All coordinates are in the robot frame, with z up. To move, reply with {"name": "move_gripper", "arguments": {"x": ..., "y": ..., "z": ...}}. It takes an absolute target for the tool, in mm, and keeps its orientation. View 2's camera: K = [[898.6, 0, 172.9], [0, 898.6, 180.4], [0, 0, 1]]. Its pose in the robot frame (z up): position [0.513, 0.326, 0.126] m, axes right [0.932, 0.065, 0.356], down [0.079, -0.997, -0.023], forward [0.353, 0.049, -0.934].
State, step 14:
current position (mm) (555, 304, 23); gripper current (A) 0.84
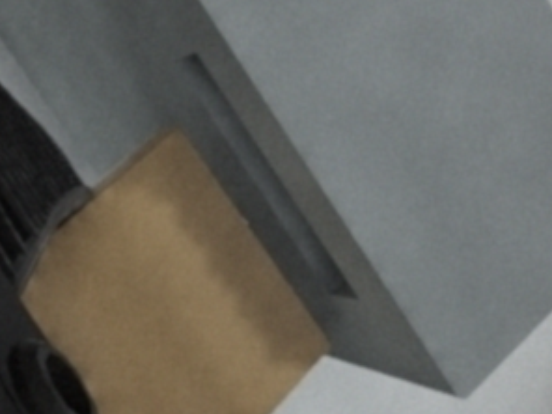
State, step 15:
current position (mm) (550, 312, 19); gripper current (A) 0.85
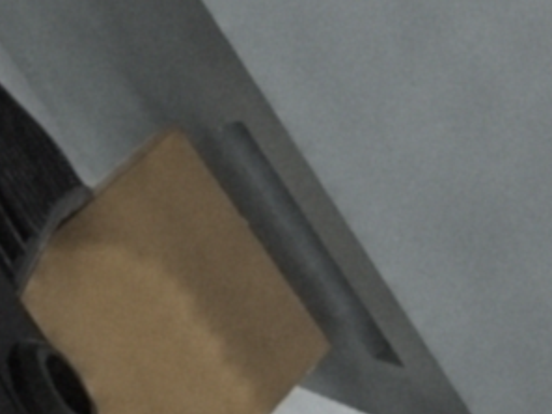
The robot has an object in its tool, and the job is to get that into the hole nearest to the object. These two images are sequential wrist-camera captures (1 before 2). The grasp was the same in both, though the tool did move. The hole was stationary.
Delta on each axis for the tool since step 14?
(-5, 8, -4)
